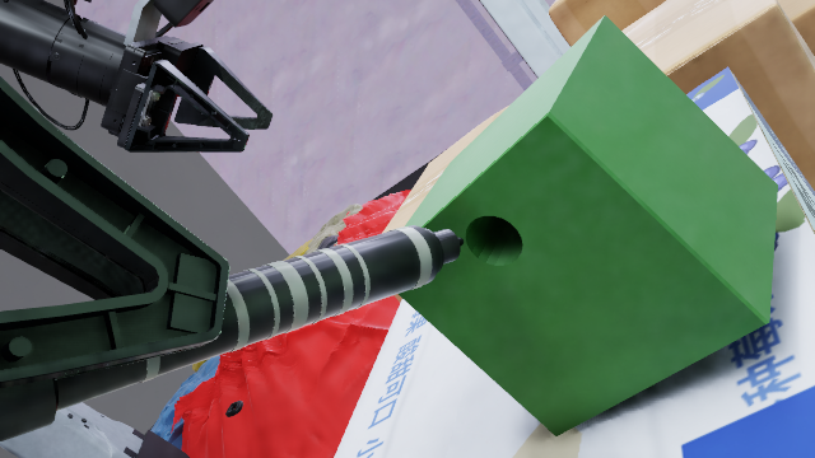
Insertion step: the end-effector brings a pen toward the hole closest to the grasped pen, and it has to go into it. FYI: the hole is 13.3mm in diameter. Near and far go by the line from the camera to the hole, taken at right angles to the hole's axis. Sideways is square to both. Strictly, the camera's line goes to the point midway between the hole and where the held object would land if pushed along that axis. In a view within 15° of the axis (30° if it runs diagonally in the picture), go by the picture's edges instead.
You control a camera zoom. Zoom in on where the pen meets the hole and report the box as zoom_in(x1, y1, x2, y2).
zoom_in(270, 80, 620, 430)
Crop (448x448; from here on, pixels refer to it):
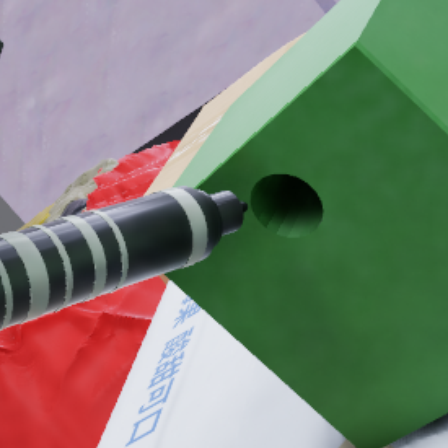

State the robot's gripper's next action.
Swing the pen's rear end 29° right, pivoting on its leading end. Shift the pen 6 mm right and 3 mm farther from the camera. Then guide it straight in.
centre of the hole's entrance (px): (286, 206)
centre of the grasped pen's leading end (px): (246, 205)
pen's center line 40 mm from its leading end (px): (52, 265)
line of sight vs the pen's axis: 47°
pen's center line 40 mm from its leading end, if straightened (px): (154, 360)
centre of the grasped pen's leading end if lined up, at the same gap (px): (270, 235)
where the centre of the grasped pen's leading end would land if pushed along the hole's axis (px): (263, 177)
